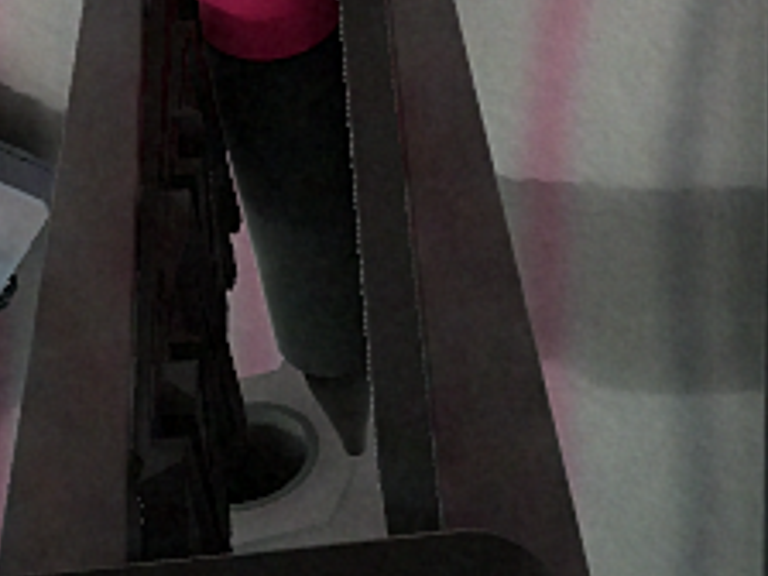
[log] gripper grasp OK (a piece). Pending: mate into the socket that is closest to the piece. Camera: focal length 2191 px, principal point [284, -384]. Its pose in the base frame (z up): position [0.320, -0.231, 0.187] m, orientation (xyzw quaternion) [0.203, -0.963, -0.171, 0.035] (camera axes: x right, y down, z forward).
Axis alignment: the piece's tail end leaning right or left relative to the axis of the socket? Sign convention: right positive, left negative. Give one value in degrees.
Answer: 0
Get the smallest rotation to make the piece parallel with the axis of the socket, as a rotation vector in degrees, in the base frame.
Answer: [13, 9, 2]
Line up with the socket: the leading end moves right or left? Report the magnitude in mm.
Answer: 9 mm left
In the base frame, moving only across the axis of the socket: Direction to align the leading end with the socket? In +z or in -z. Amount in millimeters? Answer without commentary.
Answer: 1 mm -z
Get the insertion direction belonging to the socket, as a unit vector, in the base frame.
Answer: [-0.56, 0.83, 0.00]
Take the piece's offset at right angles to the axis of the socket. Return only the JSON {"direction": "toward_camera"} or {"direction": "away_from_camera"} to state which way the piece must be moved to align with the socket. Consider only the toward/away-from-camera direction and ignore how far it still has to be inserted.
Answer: {"direction": "away_from_camera"}
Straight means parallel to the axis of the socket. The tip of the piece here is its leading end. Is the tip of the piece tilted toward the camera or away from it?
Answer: away
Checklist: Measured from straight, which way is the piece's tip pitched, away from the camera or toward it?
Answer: The tip is pitched 16° away from the camera.
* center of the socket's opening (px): [243, 455]
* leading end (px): [355, 445]
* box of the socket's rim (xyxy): [179, 409, 308, 504]
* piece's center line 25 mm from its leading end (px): [319, 256]
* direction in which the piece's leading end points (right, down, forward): [0.13, 0.80, 0.58]
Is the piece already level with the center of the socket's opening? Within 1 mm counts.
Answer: yes
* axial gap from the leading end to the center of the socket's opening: 1 mm
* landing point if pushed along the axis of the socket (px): [356, 451]
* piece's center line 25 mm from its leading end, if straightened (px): [304, 195]
